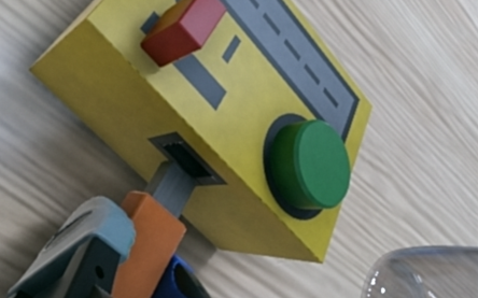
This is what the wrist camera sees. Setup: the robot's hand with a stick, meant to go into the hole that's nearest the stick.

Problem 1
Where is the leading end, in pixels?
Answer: (180,170)
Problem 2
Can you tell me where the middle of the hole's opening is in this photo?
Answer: (186,160)
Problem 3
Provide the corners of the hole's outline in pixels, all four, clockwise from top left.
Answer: (163,146), (179,143), (210,175), (193,176)
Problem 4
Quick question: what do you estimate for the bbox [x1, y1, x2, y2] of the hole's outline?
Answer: [163, 143, 210, 176]
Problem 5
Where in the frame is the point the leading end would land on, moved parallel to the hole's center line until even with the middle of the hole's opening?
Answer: (181,168)
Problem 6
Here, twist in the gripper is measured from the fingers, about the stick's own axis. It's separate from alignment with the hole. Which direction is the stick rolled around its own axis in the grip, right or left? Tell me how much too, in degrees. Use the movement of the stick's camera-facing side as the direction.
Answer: Right, 0.3°
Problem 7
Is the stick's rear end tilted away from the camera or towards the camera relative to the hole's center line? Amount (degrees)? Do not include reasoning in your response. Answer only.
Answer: Away, 5.9°
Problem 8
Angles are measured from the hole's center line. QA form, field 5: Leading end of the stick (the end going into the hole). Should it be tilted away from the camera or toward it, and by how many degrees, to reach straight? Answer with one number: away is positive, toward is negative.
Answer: 5.9°
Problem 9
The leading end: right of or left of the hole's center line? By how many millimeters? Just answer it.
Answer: Left, 0.1 mm
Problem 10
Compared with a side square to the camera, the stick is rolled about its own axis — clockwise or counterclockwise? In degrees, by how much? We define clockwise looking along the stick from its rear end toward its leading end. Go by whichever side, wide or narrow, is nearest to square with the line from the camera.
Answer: Clockwise, 35.0°
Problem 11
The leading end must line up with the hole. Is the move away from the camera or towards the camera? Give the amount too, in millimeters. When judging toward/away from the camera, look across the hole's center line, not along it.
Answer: Towards, 6.2 mm
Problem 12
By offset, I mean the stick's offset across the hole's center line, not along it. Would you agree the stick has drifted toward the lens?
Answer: No
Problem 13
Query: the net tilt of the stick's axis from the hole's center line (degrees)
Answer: 5.9°
